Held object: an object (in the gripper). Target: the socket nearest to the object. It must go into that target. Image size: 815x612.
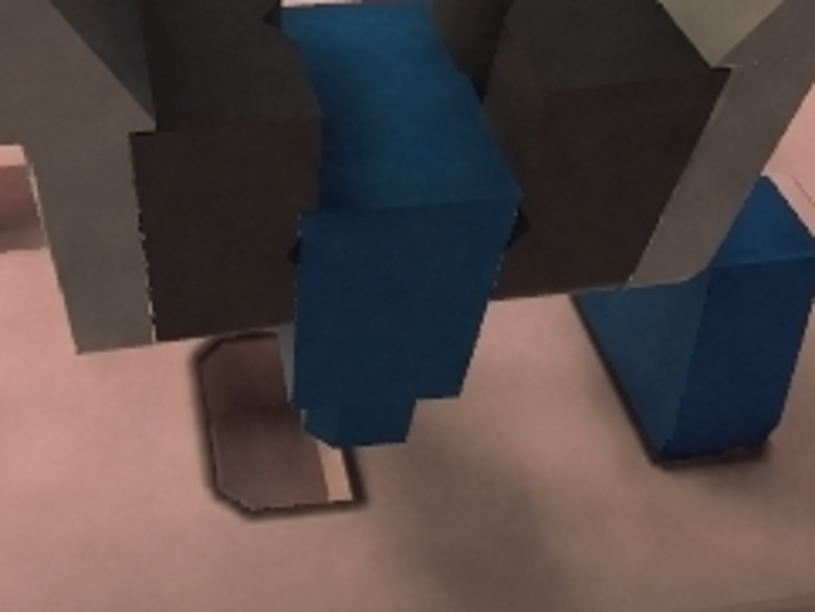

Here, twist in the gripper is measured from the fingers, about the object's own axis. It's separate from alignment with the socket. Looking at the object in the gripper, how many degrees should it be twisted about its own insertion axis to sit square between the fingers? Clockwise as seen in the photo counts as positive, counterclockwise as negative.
-3°
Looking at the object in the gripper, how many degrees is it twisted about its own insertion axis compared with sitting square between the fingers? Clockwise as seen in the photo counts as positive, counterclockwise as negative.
3°
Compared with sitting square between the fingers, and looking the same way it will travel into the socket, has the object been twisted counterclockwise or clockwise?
clockwise
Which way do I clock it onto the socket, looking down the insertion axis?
Counterclockwise
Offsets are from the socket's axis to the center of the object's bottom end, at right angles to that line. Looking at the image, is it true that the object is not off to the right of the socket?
No
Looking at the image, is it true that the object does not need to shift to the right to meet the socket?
Yes
